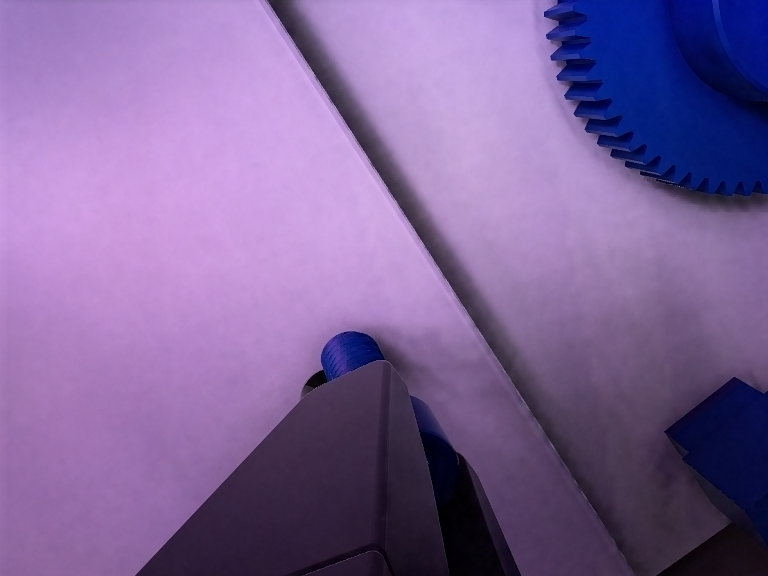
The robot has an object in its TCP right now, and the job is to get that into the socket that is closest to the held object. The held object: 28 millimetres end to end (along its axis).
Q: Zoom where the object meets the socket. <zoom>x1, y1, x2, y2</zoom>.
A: <zoom>260, 230, 540, 510</zoom>
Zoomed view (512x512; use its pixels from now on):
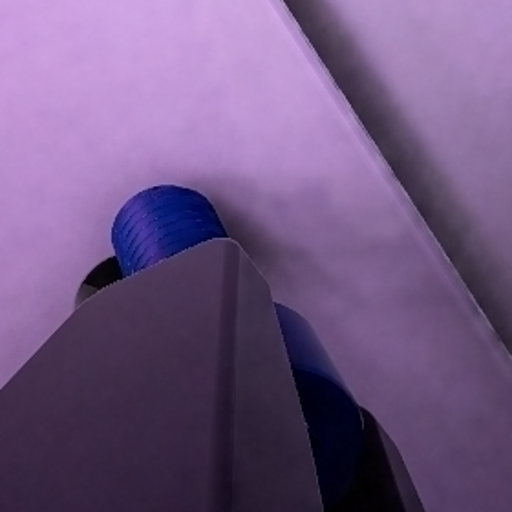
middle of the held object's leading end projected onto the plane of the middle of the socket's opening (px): [159, 219]
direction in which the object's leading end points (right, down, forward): [-0.25, -0.38, 0.89]
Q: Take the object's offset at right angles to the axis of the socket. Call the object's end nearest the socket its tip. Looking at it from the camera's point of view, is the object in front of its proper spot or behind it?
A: front
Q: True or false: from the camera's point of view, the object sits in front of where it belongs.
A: True
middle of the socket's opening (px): [133, 306]
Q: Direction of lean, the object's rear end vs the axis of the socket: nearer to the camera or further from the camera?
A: further
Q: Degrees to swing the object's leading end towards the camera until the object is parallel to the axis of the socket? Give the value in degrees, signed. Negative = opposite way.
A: -7.5
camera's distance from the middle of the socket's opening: 10.6 cm
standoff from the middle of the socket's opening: 2 mm
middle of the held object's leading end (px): [164, 229]
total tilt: 7.5°
